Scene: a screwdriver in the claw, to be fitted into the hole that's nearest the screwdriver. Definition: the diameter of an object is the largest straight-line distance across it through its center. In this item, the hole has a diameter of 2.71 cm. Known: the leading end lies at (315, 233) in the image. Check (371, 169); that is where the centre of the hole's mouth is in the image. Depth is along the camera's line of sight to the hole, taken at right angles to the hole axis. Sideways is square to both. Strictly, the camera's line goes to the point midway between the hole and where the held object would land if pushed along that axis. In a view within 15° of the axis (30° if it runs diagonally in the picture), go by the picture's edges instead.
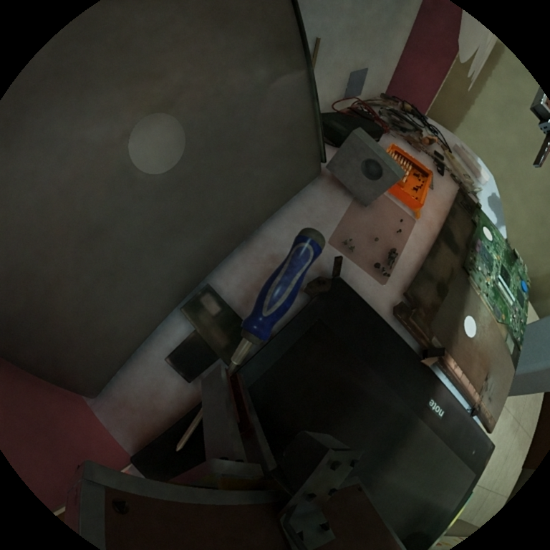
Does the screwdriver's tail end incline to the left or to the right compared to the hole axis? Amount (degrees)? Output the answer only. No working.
12 degrees right
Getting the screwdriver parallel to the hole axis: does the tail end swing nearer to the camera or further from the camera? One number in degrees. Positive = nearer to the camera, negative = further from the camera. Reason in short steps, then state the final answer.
Leading end at (315, 233)
50 mm back along its center line: (282, 286)
If it were straight, that would be at (273, 276)
The difference has a component of 2.5 px further from the camera
At about 0.52 px/mm, that's 2.5 / 0.52 = 4.8 mm
Its tail end leans asin(4.8 / 50) = 6° that way, so its leading end points nearer to the camera
=> 6
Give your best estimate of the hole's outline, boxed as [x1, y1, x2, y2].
[360, 158, 382, 180]
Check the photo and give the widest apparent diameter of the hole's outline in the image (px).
24
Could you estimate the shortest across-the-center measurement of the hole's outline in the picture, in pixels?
19
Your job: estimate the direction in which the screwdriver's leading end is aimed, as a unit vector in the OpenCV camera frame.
[0.52, -0.81, 0.26]
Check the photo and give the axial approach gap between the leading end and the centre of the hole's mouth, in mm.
122.9
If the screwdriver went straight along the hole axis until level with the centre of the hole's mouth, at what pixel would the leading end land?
(375, 172)
